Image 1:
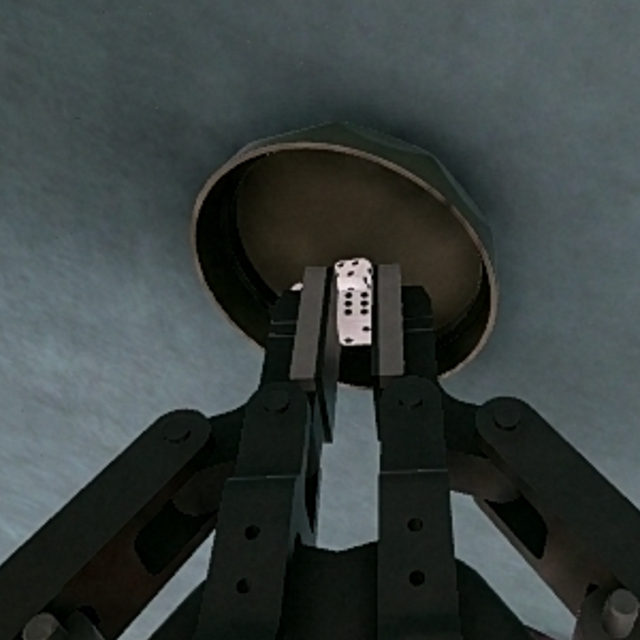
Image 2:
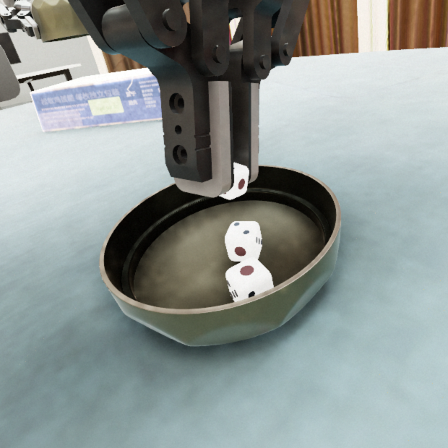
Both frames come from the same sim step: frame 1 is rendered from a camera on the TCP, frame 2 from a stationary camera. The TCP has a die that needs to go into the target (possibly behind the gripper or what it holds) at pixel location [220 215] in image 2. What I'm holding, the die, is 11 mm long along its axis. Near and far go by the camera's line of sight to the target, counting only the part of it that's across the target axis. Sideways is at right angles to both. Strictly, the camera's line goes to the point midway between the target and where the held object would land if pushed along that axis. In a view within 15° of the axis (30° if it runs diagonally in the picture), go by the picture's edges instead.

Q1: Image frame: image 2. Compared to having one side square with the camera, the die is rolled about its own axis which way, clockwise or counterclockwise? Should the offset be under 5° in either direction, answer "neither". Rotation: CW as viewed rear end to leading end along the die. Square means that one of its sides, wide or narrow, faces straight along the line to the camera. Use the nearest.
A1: clockwise
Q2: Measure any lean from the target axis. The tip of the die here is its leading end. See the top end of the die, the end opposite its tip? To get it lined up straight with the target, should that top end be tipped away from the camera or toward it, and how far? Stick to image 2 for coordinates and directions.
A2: Toward the camera, 4 degrees.
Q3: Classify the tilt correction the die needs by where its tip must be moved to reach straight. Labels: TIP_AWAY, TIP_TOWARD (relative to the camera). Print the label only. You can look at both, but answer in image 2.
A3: TIP_AWAY
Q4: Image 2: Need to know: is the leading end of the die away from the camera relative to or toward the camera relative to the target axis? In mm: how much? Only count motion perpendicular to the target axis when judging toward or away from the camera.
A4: away, 4.8 mm
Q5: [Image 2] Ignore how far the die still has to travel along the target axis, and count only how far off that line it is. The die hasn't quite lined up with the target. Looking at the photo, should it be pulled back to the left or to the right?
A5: It should be pulled back to the left.
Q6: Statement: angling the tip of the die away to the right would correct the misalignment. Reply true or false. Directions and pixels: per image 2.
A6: true
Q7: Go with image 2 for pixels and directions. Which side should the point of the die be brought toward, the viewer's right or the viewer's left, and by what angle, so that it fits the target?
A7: The viewer's right, 18°
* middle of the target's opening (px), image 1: (339, 283)
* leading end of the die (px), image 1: (358, 299)
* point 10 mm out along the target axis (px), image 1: (327, 308)
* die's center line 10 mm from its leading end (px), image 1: (357, 331)
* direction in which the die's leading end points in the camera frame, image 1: [-0.04, -0.79, 0.61]
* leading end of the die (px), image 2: (227, 193)
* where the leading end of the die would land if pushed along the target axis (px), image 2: (230, 205)
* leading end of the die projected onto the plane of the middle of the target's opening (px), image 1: (363, 286)
